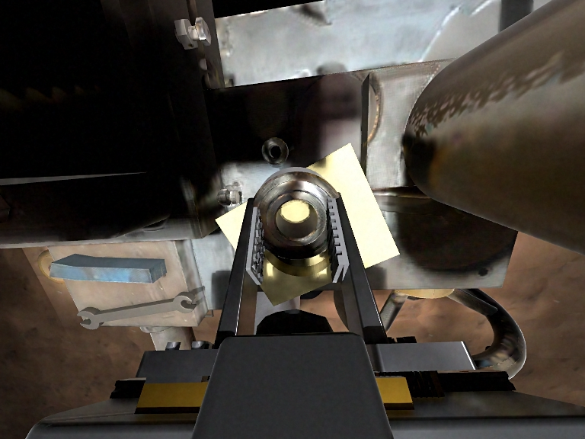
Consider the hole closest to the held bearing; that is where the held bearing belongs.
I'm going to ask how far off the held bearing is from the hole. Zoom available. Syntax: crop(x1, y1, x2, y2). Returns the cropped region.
crop(110, 30, 410, 330)
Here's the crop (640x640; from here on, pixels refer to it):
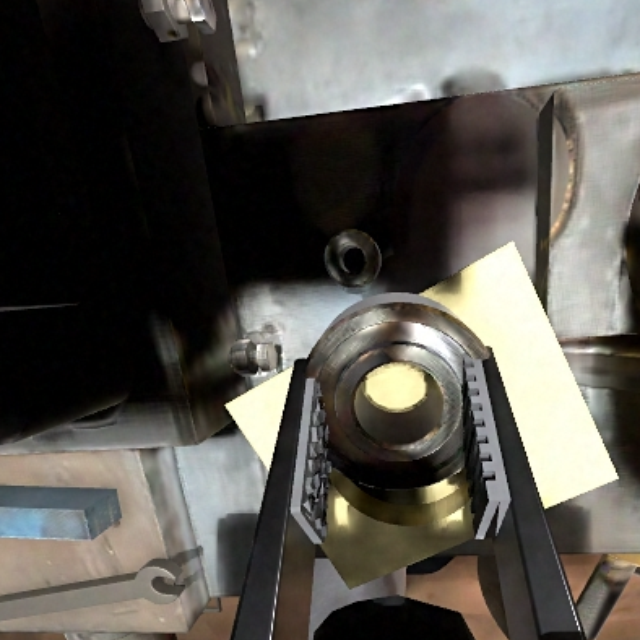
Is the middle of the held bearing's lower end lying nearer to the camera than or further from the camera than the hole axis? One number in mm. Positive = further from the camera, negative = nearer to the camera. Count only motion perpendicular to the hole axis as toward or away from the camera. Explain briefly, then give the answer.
Leading end at (396, 378), hole at (405, 453)
Gap along the axis ≈ 3.3 mm
Pushed straight in, it lands at (397, 376)
Its miss has a component of 74.5 px nearer to the camera
Scale that way ≈ 3.02 px/mm
Offset = 74.5 / 3.02 = 24.7 mm
Answer: -24.7
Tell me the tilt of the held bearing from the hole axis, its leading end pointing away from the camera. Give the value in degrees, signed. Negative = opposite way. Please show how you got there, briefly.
If it were straight, the held bearing would be seen about 13° from end-on
It's seen about 18° from end-on
Its tail end leans 18 - 13 = 5° further from the camera, so its leading end points nearer to the camera
Answer: -5
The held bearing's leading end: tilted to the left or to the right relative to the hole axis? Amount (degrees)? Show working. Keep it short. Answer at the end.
Leading end at (396, 378)
20 mm back along its center line: (398, 403)
If it were straight, that would be at (392, 396)
The difference has a component of 7.7 px to the right
At about 4.01 px/mm, that's 7.7 / 4.01 = 1.9 mm
Its tail end leans asin(1.9 / 20) = 5° that way, so its leading end points to the left
Answer: Left, 5°
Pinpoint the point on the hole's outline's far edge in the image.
(393, 524)
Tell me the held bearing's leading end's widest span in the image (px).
168 px
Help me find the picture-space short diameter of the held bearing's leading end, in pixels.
160 px
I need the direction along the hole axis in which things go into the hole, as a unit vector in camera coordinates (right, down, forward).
[0.08, -0.28, 0.96]
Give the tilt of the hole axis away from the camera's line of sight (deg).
24°
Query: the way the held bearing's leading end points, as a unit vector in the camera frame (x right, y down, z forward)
[-0.01, -0.37, 0.93]
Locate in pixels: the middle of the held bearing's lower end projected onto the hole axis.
(404, 457)
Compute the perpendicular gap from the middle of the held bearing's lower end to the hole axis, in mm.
25.4 mm
